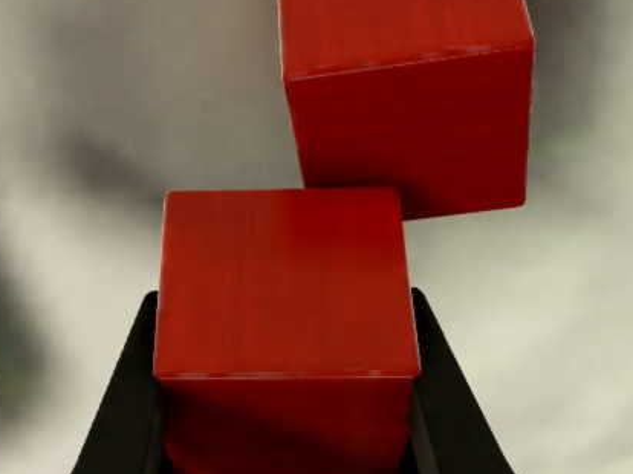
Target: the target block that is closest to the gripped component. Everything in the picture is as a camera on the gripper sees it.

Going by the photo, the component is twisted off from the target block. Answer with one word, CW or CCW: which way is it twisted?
CW

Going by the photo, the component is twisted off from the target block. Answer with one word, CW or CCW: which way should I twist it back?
CCW
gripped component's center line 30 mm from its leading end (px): [285, 438]

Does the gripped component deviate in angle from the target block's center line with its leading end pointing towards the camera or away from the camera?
away

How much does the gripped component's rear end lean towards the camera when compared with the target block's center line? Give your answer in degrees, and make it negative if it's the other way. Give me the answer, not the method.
+3
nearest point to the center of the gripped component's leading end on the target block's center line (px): [416, 166]
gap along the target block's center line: 3.3 mm
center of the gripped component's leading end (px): [281, 261]
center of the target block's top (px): [413, 148]
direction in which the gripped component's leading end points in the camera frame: [0.00, -0.78, 0.63]
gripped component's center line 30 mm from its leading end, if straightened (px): [289, 443]

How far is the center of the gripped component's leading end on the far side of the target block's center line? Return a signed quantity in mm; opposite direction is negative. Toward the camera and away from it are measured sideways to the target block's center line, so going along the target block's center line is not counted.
+17.1

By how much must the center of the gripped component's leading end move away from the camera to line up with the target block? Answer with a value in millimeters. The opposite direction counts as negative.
-17.1
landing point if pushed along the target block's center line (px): [280, 243]

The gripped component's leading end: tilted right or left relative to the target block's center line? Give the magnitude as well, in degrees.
right, 1°

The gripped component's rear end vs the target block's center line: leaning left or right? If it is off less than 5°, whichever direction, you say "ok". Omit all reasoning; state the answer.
ok
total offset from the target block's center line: 26.2 mm
